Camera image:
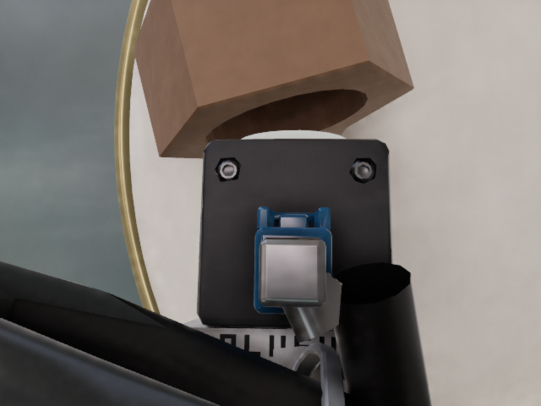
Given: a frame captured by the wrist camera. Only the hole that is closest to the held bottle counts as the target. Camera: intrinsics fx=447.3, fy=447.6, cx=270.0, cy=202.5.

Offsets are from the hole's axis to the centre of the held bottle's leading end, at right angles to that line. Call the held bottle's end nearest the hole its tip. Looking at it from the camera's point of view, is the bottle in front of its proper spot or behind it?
behind

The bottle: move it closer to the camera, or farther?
Closer

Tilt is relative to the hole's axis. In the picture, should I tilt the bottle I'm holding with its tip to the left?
Yes

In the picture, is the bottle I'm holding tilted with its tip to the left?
No

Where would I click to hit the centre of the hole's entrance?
(285, 124)

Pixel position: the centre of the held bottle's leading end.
(292, 143)

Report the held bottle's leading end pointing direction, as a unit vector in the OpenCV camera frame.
[0.00, -1.00, 0.08]

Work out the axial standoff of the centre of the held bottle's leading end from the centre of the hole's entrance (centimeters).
0.61

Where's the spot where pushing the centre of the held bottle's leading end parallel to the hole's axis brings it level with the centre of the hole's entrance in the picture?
(288, 129)

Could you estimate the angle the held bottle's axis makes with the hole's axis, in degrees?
14
